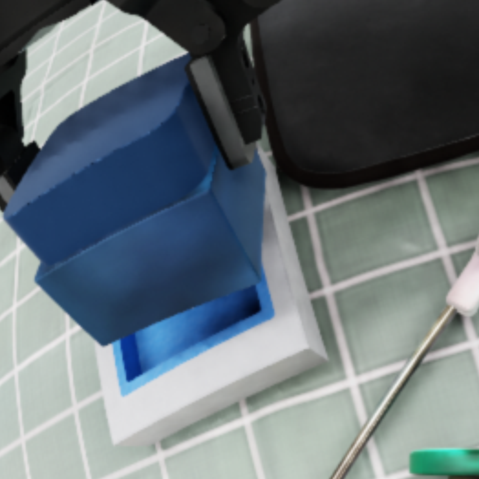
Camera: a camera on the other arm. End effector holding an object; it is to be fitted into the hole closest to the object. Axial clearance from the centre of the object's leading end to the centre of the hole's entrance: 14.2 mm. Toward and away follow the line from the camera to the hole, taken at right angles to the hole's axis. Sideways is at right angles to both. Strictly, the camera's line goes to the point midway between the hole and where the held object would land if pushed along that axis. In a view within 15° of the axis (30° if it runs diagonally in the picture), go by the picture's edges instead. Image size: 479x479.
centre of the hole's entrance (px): (175, 275)
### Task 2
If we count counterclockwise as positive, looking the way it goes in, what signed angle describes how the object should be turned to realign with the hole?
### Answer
5°
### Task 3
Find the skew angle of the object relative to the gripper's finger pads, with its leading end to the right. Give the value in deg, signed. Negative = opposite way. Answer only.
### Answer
0
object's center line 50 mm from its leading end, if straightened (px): (98, 188)
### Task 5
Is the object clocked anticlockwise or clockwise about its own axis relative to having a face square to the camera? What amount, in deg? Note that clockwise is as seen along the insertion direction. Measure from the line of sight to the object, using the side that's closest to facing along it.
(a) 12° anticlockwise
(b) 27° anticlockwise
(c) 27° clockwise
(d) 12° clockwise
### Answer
c
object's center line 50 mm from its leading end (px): (116, 144)
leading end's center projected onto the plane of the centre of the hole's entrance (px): (203, 264)
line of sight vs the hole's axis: 42°
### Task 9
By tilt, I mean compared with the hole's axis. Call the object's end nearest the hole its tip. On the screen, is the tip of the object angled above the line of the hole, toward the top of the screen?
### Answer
No
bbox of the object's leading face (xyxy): [101, 171, 266, 348]
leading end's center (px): (184, 250)
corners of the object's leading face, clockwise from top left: (130, 228), (266, 171), (261, 283), (101, 348)
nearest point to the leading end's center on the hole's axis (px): (155, 262)
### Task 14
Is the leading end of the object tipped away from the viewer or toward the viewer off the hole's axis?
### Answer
toward
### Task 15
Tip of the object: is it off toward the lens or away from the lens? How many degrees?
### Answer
Toward the lens, 13°
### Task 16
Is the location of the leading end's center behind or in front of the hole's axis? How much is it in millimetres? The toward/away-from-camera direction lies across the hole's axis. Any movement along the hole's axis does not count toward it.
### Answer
in front, 9.5 mm
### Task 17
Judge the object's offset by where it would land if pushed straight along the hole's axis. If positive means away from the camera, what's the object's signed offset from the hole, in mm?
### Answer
-9.5 mm
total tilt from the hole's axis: 21°
